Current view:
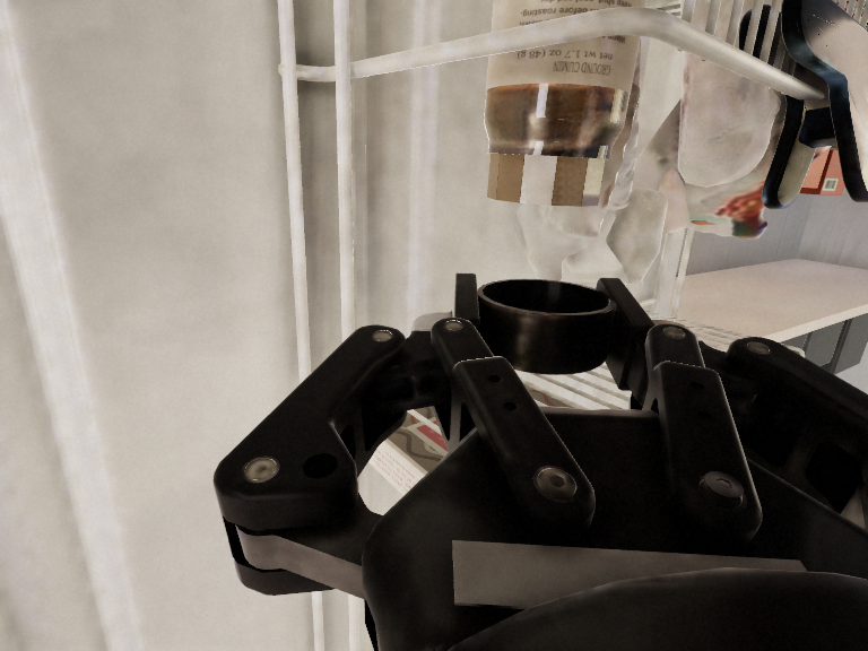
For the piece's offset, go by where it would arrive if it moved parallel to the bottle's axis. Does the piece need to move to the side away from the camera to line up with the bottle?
Yes
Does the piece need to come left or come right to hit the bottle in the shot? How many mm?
Left, 5 mm
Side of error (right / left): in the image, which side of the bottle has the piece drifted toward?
Right
